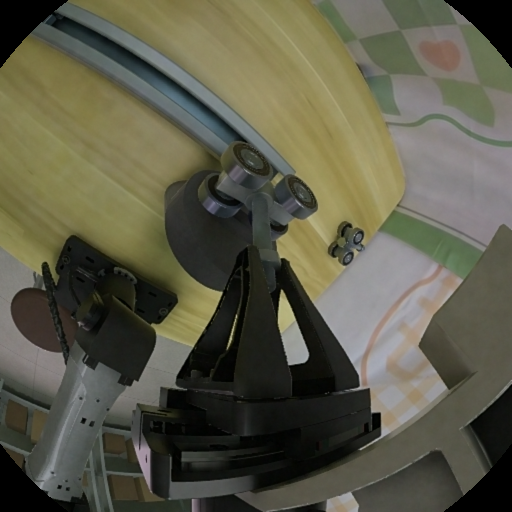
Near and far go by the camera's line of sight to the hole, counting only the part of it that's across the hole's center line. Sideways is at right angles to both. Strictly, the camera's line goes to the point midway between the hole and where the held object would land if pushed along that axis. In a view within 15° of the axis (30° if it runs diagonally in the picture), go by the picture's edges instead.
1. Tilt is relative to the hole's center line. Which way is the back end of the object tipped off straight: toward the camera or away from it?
The back end is tipped toward the camera.
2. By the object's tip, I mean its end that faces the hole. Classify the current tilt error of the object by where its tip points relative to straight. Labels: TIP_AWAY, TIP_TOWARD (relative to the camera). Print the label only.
TIP_AWAY
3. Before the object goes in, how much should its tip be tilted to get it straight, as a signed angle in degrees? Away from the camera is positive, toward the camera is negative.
-8°
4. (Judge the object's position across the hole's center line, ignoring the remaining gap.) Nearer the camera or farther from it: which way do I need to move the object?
Farther from it.
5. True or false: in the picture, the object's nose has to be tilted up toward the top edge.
True
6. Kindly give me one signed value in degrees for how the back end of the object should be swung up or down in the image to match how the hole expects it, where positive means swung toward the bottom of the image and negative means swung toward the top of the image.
+8°
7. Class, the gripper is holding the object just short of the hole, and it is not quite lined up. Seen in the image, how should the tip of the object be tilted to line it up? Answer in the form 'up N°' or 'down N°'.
up 8°
